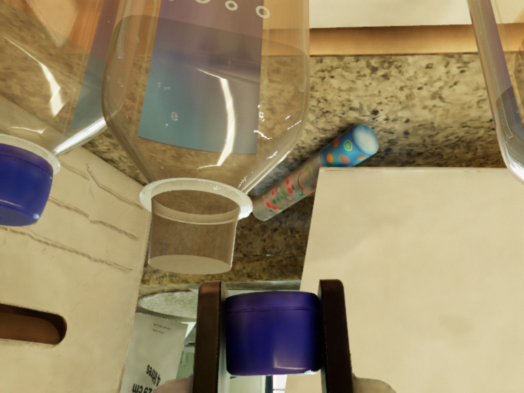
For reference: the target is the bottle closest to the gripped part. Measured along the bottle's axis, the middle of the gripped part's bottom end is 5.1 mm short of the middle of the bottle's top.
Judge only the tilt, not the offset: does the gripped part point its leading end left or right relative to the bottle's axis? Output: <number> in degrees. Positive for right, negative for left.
-4

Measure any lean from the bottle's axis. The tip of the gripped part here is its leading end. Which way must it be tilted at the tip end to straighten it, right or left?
right

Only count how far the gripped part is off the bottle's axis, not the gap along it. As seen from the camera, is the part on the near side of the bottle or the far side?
far

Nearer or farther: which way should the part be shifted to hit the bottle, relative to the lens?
Nearer

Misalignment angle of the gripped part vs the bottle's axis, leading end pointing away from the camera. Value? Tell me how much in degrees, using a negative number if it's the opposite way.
-1

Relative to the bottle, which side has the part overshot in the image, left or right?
Right

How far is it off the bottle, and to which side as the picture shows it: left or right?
24.4 mm to the right
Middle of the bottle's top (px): (189, 265)
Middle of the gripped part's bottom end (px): (271, 297)
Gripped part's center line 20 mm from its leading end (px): (274, 366)
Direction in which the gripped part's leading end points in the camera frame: [-0.04, -0.93, 0.36]
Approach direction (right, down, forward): [0.03, -0.92, 0.39]
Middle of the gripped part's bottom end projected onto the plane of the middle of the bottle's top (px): (271, 281)
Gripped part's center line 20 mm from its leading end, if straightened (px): (269, 366)
